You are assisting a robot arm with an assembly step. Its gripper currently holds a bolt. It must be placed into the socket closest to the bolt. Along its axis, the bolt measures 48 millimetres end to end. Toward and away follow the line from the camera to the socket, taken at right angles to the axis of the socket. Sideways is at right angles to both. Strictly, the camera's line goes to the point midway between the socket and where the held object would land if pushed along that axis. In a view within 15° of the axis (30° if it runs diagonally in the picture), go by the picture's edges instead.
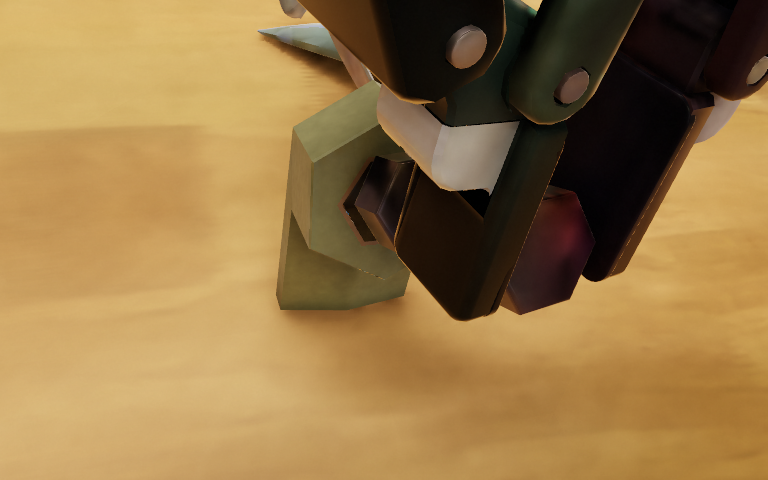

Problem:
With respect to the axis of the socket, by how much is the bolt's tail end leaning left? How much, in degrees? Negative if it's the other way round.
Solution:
-18
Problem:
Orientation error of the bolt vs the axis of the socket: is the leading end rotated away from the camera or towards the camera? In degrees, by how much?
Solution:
3° away
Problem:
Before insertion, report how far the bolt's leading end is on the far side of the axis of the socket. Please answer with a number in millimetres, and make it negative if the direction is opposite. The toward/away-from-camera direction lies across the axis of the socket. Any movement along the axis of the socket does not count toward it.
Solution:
-3.4
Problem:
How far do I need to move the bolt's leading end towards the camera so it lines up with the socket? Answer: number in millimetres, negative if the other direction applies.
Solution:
-3.4
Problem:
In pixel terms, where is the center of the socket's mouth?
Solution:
[392, 200]
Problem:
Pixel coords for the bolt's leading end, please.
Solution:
[396, 195]
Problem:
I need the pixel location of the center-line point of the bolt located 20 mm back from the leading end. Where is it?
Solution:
[450, 216]
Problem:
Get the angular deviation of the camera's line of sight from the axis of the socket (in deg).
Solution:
34
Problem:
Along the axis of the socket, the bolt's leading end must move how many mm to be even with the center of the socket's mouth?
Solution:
4.1 mm
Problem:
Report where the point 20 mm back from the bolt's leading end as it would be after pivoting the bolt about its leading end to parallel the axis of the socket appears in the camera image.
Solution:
[428, 240]
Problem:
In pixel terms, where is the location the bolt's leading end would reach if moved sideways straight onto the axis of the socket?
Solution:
[398, 209]
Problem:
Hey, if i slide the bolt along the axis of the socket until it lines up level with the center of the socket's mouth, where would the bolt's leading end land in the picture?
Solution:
[390, 186]
